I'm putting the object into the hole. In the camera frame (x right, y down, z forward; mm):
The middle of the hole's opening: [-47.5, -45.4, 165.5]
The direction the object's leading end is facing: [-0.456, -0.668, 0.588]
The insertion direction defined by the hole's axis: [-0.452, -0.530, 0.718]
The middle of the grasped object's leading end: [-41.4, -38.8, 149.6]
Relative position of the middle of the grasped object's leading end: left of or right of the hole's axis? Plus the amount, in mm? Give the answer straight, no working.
left, 2.1 mm
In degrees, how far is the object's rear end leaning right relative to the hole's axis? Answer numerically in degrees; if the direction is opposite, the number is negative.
1
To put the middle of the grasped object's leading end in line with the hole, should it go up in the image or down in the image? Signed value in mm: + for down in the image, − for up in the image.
4.2
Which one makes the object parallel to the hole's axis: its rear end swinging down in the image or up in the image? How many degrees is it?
up, 11°
